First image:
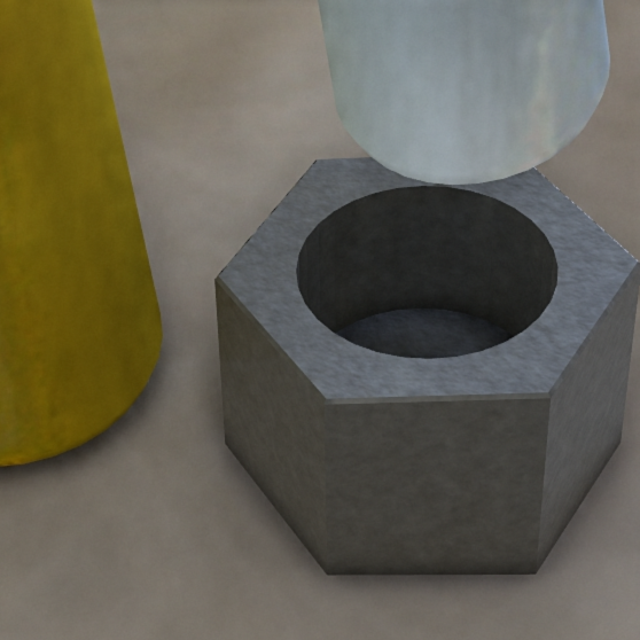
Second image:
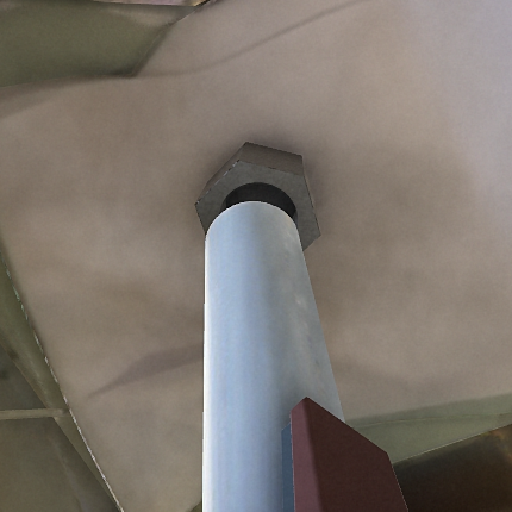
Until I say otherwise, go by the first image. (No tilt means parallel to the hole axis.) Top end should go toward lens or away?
away
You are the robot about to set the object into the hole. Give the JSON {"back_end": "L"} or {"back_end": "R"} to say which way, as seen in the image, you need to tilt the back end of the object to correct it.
{"back_end": "R"}
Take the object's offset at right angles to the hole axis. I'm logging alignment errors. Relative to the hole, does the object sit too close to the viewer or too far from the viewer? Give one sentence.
It sits too close to the viewer.
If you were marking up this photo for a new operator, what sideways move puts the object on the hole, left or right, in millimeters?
Left, 5.6 mm
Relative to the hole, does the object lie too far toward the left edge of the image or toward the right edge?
It lies too far toward the right edge.
